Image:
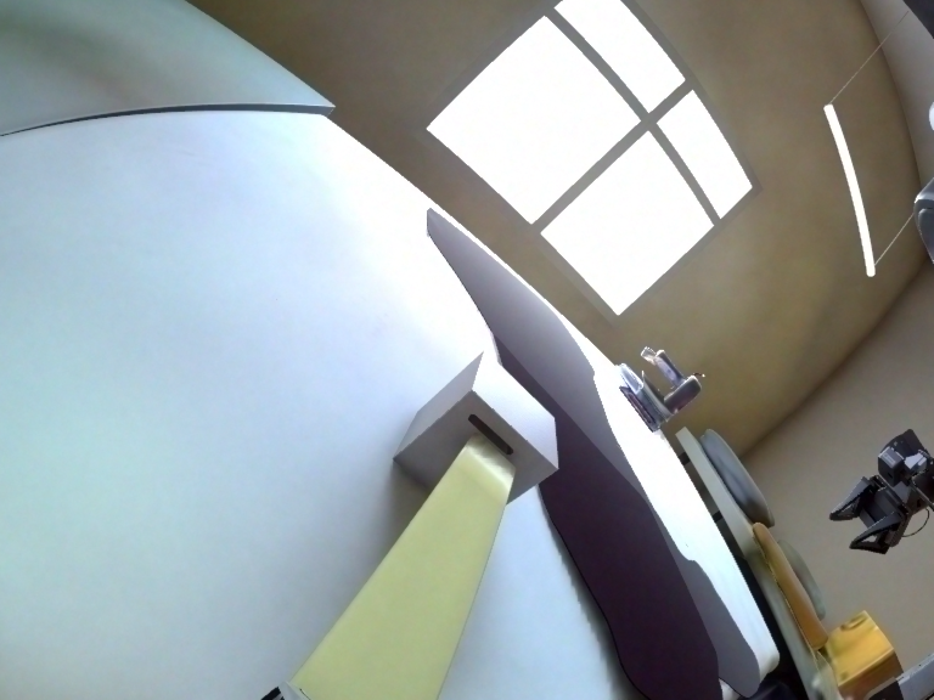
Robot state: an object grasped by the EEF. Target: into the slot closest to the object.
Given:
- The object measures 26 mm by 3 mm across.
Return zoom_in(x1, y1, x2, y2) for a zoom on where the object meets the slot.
zoom_in(380, 360, 700, 680)
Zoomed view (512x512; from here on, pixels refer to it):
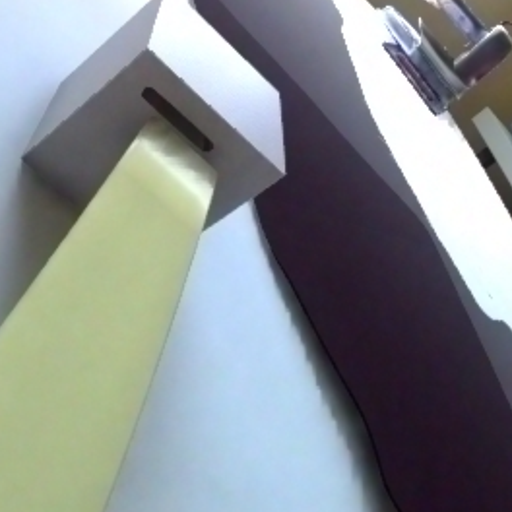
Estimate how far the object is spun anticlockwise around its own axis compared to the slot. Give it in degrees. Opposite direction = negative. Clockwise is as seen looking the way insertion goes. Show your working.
Across its leading end, its midline runs from (150, 117) to (216, 177)
Matched to the slot, that would run from (153, 114) to (214, 180)
So it's rolled about 5° anticlockwise
Answer: +5
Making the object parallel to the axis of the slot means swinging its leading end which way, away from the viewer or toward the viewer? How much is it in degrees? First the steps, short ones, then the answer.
If it were straight, the object would be seen about 34° from end-on
It's seen about 23° from end-on
Its back end leans 34 - 23 = 11° toward the viewer, so its leading end points away from the viewer
Answer: 11 degrees toward
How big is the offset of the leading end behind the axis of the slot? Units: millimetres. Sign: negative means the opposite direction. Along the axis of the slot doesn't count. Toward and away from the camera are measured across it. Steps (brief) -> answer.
Leading end at (183, 147), slot at (178, 120)
Gap along the axis ≈ 4.9 mm
Pushed straight in, it lands at (185, 138)
Its miss has a component of 16.9 px away from the viewer
Scale that way ≈ 2.9 px/mm
Offset = 16.9 / 2.9 = 5.8 mm
Answer: +5.8
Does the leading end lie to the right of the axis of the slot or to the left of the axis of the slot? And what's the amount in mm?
2.9 mm right
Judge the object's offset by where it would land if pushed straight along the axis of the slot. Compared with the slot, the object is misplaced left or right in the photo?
Right
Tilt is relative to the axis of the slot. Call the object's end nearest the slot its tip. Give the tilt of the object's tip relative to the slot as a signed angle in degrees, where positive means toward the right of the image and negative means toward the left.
+6°
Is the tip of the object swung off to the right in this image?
Yes.
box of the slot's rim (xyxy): [141, 87, 213, 151]
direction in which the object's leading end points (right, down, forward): [0.23, -0.12, 0.97]
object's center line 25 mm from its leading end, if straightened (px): (174, 202)
